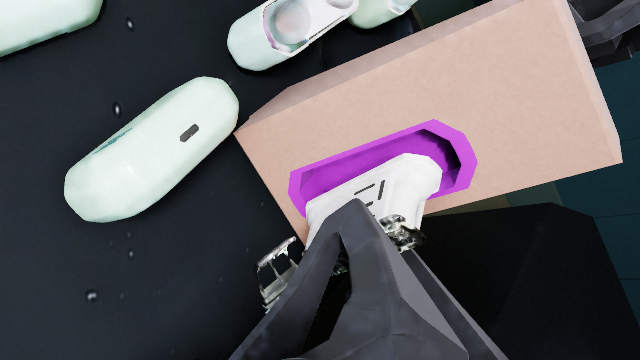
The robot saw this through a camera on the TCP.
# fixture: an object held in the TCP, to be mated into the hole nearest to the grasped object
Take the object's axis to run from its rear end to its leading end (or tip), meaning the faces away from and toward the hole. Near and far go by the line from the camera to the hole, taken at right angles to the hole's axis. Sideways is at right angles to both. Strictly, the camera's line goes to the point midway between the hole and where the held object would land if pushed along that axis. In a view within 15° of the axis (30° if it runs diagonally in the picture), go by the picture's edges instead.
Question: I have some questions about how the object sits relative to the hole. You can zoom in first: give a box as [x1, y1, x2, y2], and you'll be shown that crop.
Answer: [240, 20, 520, 300]
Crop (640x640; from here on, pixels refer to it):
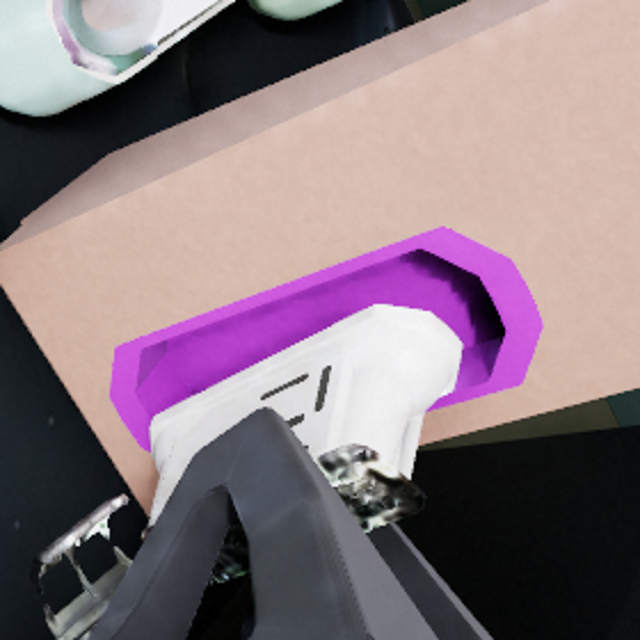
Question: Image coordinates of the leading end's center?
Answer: (295,396)
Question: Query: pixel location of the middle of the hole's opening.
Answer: (305,364)
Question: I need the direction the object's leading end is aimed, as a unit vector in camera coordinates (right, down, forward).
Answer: [0.23, -0.73, 0.65]
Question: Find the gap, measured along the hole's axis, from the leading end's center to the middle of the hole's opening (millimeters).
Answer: 4.2 mm
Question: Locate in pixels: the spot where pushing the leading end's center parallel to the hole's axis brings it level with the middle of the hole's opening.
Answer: (303,382)
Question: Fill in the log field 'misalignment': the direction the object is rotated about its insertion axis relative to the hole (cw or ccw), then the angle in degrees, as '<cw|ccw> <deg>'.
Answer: ccw 10
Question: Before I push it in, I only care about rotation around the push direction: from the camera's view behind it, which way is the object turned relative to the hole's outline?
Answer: Counterclockwise
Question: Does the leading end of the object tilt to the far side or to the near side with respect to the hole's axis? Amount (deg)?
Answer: Near side, 11°
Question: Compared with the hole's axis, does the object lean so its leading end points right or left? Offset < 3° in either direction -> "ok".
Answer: Left
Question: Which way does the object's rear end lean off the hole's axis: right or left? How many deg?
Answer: Right, 13°
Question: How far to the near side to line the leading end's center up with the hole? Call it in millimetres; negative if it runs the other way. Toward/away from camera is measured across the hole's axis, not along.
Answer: 3.0
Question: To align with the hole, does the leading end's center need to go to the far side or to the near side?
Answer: Near side
